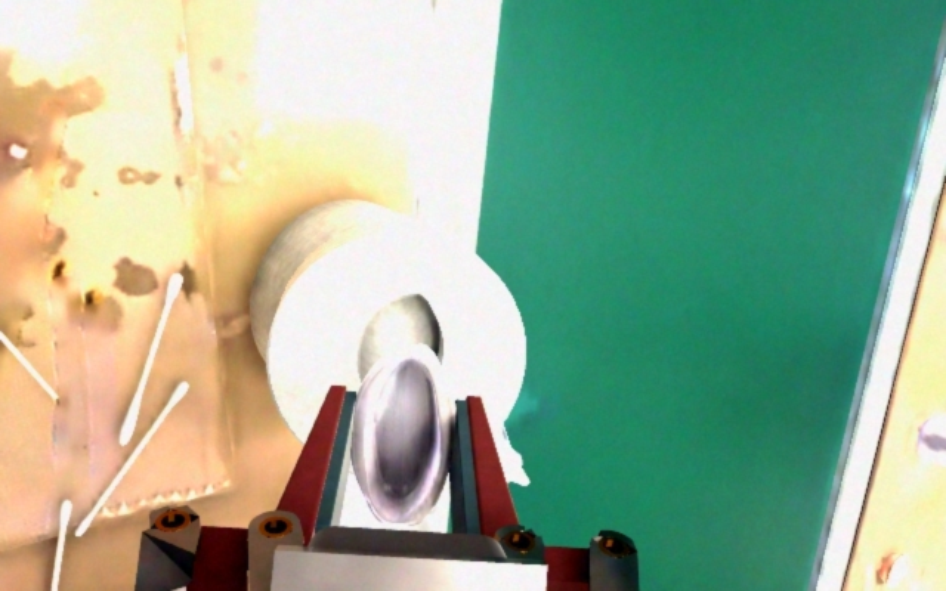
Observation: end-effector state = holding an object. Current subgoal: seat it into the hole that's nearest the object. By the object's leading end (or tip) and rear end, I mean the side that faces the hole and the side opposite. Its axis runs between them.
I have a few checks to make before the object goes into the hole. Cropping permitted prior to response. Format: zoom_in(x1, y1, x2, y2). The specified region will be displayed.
zoom_in(180, 200, 500, 520)
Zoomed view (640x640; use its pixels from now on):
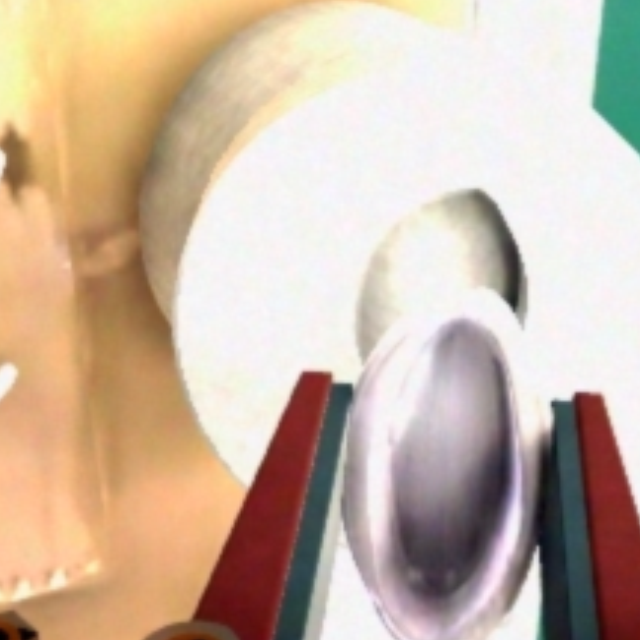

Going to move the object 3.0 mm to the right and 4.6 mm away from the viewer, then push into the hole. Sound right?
No. That move goes the wrong way. Tilt the object's rear end 4 degrees to the right and 8 degrees away from the viewer, pivoting on its leading end. Move the object 3.0 mm to the right and 4.6 mm toward the viewer. Then guide it straight in.

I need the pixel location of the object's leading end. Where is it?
(447, 445)

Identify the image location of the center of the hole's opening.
(441, 323)

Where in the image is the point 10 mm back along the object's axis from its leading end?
(447, 465)

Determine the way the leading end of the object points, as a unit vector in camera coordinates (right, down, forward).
[-0.08, -0.11, 0.99]

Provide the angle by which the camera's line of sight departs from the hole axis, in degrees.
19

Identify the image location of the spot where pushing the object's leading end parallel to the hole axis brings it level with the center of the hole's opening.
(429, 352)

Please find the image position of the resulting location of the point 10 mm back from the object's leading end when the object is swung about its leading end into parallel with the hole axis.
(453, 473)
